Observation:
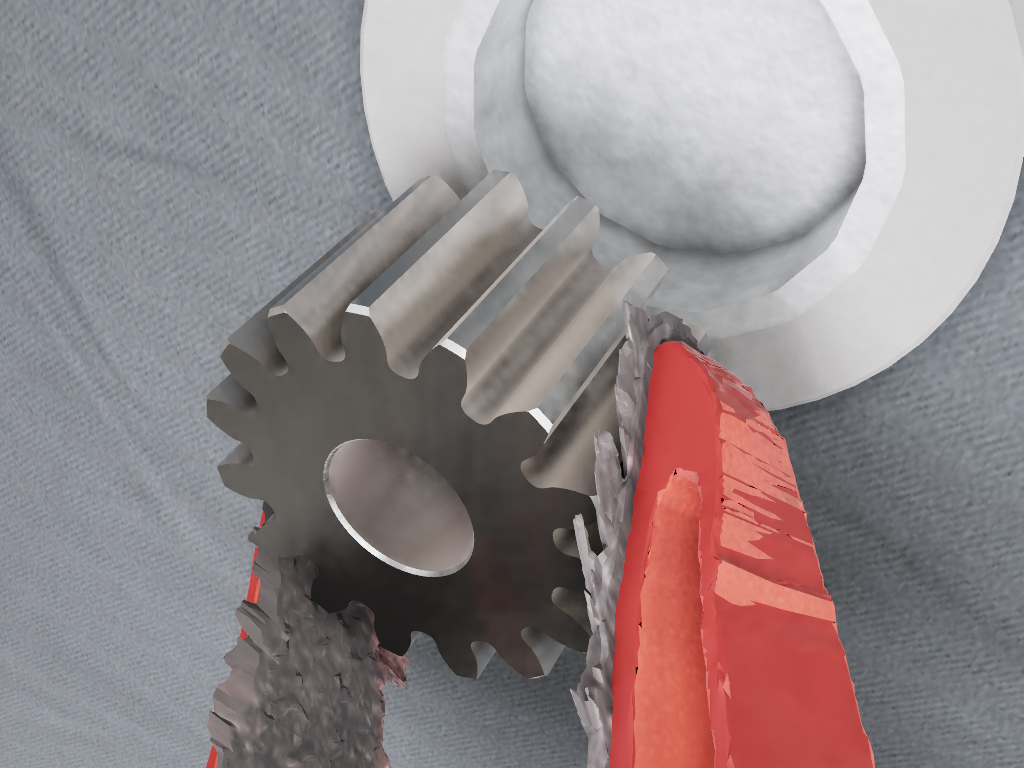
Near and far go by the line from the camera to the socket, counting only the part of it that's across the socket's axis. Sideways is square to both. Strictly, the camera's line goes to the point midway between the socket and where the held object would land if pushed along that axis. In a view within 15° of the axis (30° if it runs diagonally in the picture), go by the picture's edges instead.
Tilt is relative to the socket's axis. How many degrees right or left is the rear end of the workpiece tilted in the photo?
1.5° left.

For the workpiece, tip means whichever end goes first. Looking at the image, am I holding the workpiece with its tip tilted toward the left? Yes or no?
No

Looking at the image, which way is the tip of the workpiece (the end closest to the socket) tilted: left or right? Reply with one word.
right

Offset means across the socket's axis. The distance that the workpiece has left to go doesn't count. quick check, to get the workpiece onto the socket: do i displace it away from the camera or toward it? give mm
toward the camera, 18 mm

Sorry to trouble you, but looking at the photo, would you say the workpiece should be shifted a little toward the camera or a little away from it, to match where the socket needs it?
toward

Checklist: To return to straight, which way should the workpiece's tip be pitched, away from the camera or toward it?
The tip should be pitched 4.4° away from the camera.

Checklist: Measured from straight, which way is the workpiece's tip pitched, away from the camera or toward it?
The tip is pitched 4.4° toward the camera.

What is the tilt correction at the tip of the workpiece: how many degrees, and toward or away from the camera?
4.4° away from the camera
